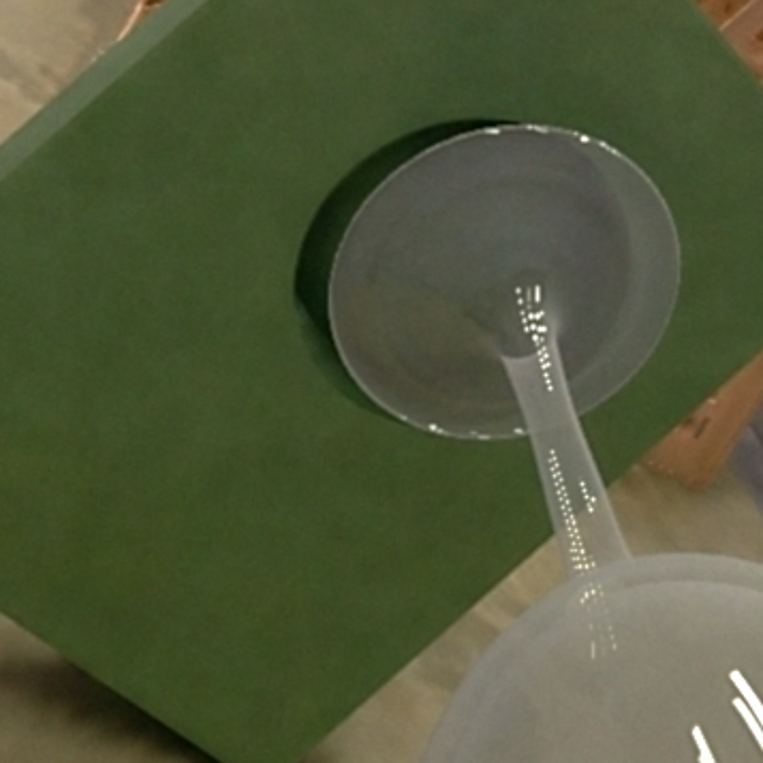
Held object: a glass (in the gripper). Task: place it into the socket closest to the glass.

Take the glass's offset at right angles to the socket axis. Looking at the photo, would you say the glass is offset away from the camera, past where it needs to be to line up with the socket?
No
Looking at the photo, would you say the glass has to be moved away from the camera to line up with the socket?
Yes
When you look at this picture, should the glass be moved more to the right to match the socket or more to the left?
left
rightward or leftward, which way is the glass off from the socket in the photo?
rightward
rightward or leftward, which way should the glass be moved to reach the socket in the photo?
leftward
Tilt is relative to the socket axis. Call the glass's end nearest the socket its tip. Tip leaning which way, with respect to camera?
Toward the camera.
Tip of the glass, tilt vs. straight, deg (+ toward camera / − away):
2.4°
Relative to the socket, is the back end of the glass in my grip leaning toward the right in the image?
No
